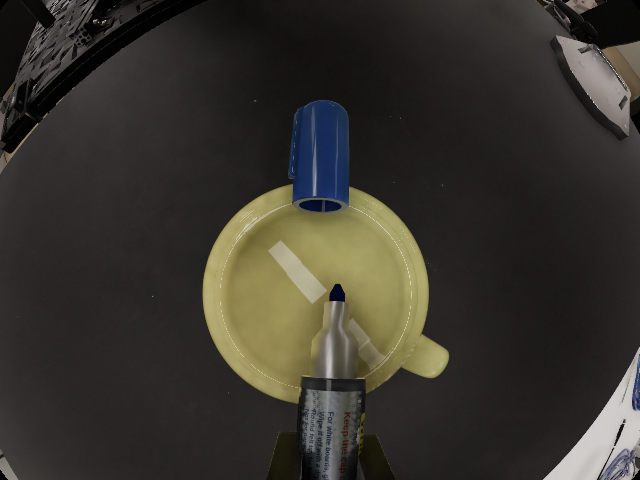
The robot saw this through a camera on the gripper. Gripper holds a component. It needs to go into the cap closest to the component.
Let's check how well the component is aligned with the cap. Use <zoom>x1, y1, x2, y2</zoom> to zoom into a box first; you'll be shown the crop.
<zoom>210, 160, 440, 390</zoom>
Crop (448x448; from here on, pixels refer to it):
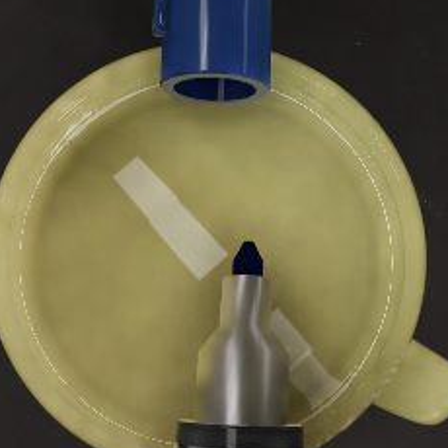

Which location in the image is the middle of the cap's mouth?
(214, 89)

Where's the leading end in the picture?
(248, 240)

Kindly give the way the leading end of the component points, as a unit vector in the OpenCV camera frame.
[0.06, -0.89, 0.45]

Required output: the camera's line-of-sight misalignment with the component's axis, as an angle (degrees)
72

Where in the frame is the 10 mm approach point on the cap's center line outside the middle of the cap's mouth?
(212, 152)

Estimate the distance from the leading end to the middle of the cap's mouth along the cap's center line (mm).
23

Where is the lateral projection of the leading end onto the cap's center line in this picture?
(209, 239)

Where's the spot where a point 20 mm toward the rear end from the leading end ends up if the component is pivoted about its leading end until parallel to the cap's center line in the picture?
(243, 369)

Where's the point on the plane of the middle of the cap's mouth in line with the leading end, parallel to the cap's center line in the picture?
(253, 91)

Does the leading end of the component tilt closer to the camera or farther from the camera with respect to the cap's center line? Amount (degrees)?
18° farther

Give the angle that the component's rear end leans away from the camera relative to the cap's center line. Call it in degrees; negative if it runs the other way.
-18

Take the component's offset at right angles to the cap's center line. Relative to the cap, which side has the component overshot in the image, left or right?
Right

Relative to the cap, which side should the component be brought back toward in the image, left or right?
Left

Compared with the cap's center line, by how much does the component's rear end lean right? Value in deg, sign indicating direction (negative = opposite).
-1
